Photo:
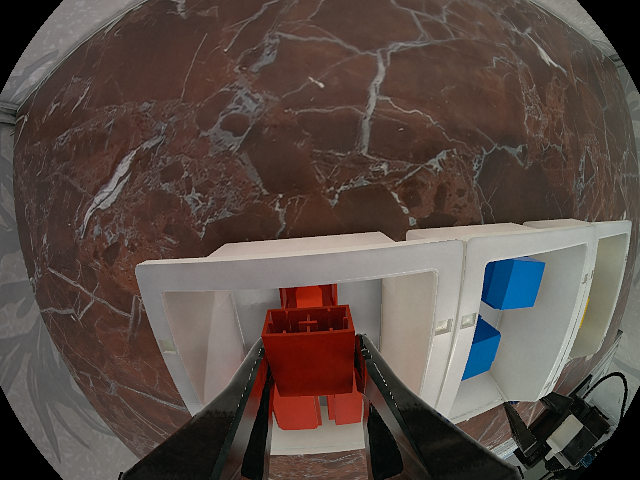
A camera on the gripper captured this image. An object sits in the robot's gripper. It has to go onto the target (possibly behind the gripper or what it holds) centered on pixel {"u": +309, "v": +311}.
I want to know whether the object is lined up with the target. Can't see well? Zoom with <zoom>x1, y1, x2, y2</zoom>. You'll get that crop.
<zoom>230, 220, 420, 410</zoom>
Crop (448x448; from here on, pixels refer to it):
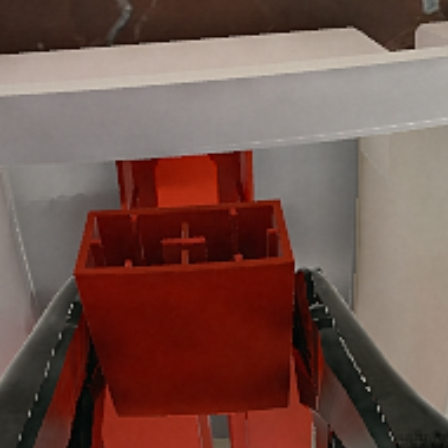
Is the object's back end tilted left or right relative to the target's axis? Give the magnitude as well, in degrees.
1° left
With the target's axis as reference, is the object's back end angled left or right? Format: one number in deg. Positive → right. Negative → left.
-1
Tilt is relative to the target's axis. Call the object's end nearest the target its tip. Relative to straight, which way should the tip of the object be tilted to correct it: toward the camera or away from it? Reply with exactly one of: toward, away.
away
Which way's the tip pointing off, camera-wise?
Toward the camera.
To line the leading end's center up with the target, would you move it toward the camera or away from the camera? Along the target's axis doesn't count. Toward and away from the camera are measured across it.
Away
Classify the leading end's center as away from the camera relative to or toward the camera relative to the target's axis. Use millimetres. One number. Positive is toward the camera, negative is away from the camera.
2.7
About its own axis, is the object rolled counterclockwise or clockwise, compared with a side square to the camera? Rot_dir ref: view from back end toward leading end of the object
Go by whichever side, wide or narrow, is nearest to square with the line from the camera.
Counterclockwise
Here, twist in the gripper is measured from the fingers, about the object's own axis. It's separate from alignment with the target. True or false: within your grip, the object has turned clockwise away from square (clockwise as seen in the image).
False
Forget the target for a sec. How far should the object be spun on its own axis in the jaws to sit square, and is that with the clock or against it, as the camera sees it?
2 degrees with the clock
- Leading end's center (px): [192, 288]
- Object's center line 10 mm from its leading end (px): [193, 328]
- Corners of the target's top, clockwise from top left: [110, 124], [252, 115], [258, 291], [132, 300]
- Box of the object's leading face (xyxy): [88, 198, 280, 355]
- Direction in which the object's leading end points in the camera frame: [-0.04, -0.35, 0.94]
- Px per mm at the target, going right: 4.2
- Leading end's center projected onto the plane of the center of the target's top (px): [189, 205]
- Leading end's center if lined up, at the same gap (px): [191, 299]
